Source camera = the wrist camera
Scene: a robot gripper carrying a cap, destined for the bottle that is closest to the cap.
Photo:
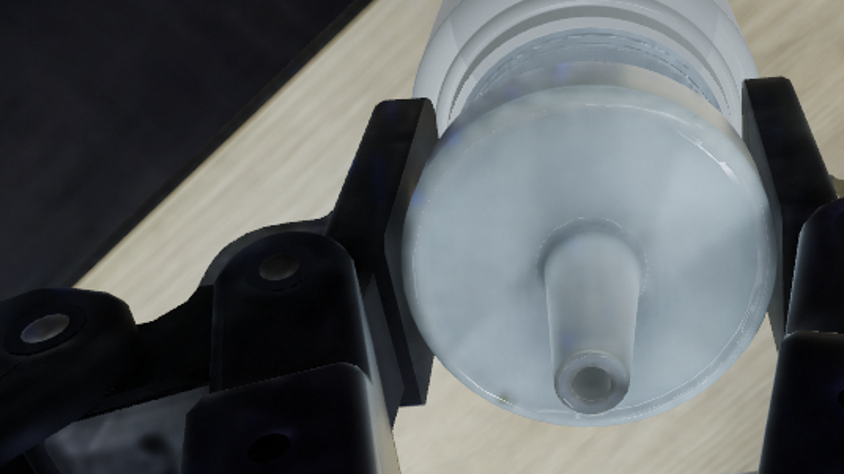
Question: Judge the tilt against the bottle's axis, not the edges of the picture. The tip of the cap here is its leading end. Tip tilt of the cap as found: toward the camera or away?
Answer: As found, the tip is tilted 7° away from the camera.
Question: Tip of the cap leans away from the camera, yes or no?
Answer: Yes
